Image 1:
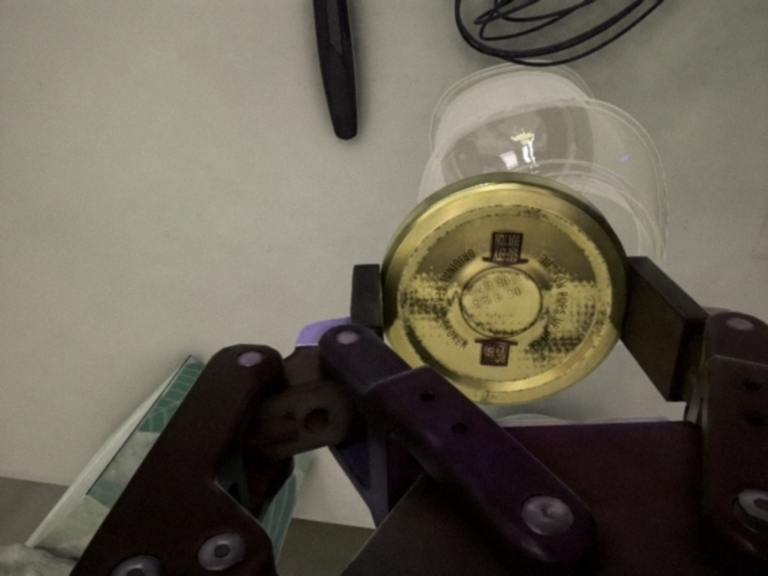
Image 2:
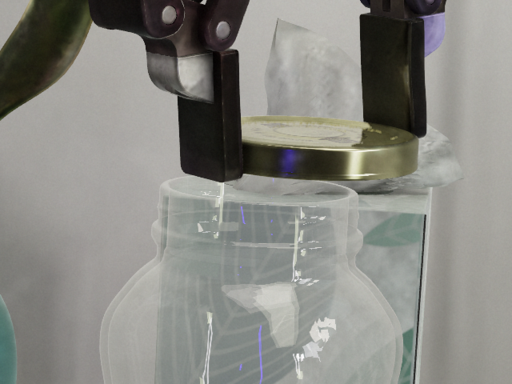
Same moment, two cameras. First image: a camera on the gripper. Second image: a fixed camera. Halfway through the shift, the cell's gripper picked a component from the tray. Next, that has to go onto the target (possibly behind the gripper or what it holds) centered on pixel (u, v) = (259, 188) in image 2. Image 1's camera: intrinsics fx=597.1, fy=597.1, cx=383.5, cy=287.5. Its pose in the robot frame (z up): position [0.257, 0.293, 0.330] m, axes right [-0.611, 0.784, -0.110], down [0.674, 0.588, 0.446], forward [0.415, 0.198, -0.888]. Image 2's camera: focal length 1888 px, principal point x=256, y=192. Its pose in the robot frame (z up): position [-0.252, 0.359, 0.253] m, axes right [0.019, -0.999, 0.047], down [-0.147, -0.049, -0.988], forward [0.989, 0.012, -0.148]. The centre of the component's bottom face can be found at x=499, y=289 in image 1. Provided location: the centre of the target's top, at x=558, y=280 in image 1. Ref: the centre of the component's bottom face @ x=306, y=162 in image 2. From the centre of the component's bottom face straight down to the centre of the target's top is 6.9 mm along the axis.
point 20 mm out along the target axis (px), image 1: x=570, y=314
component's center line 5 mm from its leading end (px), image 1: x=500, y=297
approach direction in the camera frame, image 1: [0.11, -0.45, 0.89]
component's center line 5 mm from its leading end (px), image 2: x=306, y=145
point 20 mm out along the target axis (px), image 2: x=262, y=120
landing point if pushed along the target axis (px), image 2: x=304, y=185
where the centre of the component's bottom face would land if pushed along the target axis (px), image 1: x=497, y=278
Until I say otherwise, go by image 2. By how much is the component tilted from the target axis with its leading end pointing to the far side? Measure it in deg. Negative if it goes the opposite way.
+1.4
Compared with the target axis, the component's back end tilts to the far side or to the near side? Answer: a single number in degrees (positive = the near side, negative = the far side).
+1.4
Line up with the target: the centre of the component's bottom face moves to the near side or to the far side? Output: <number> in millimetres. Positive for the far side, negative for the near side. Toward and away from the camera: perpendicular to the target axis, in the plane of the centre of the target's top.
-11
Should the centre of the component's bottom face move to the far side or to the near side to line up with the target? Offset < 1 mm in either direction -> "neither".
near side
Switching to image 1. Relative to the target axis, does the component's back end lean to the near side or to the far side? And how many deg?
0.9° to the near side
